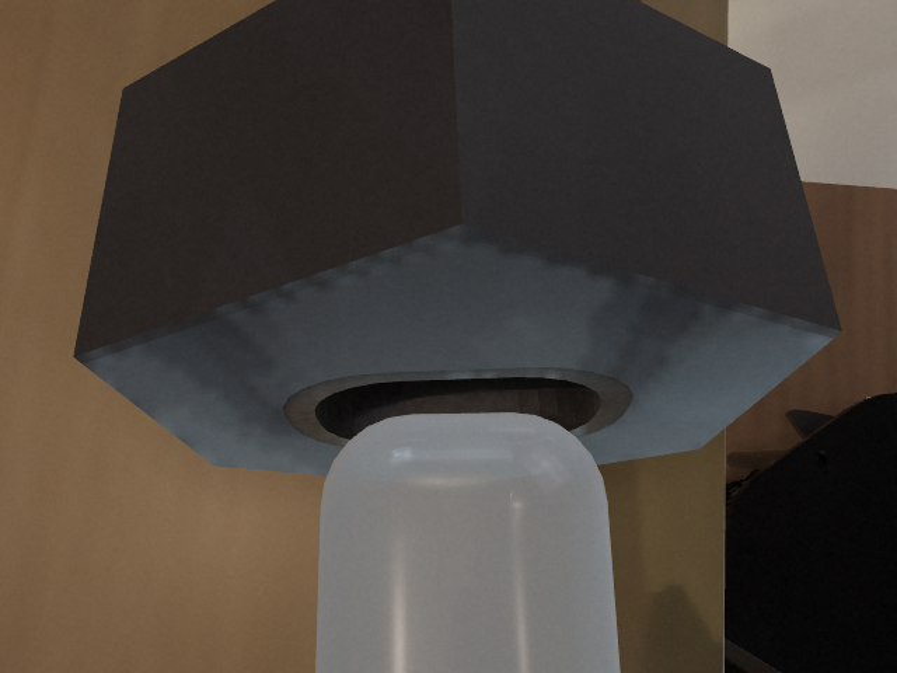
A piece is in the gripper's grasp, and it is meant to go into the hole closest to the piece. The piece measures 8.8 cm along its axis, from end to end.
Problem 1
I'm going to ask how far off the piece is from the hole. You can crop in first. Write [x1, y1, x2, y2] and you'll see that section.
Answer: [200, 183, 690, 673]
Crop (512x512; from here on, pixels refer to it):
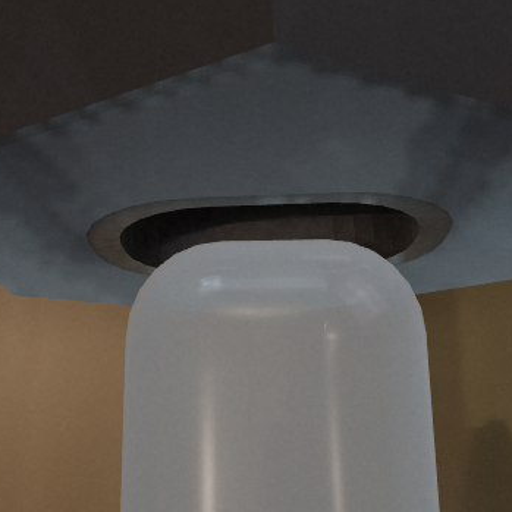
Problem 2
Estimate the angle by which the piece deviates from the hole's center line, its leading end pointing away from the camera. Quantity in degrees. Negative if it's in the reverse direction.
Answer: -8
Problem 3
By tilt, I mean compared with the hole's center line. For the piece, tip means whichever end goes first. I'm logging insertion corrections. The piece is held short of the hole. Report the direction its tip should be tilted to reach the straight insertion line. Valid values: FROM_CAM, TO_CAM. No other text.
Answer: FROM_CAM
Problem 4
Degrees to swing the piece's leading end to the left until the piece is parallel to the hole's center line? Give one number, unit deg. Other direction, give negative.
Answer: 1
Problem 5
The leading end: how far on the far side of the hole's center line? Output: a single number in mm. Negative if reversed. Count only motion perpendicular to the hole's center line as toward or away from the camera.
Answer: -2.0
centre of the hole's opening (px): (269, 243)
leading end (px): (273, 243)
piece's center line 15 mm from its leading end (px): (276, 373)
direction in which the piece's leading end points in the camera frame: [-0.02, -0.96, 0.27]
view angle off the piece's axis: 81°
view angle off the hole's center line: 73°
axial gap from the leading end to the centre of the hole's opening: 0.7 mm
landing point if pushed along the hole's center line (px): (272, 238)
